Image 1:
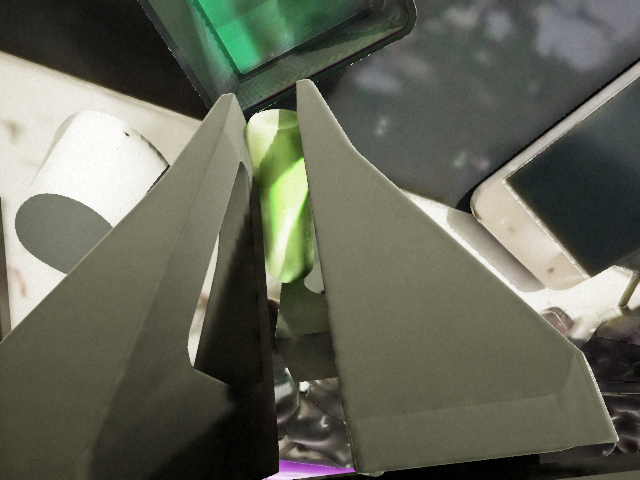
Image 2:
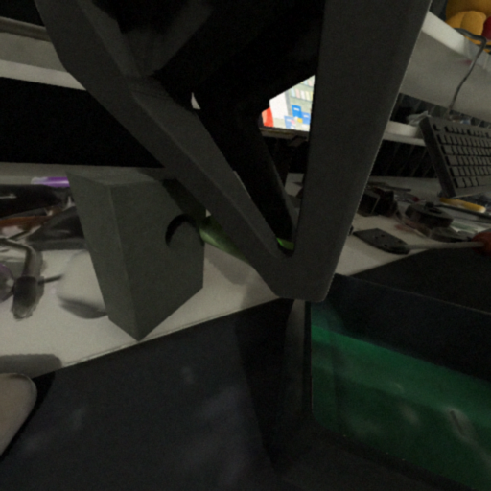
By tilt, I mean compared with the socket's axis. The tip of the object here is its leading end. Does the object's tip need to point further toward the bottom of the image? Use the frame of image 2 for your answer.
Yes
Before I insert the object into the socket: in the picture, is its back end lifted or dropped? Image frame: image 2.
Dropped
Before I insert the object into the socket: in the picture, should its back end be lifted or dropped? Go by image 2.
Lifted
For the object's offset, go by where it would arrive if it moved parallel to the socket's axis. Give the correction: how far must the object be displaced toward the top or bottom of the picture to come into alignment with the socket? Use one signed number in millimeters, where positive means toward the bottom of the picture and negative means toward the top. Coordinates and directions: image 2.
+7 mm
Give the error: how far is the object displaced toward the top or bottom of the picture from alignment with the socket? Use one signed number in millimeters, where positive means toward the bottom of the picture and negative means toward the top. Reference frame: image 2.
-7 mm
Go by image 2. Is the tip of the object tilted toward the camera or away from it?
away
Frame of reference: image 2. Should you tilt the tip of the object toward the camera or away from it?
toward
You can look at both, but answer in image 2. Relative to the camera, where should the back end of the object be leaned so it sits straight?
Away from the camera
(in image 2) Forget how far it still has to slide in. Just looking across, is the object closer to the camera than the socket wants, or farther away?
farther away
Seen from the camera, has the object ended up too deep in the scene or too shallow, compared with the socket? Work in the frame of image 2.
Too deep
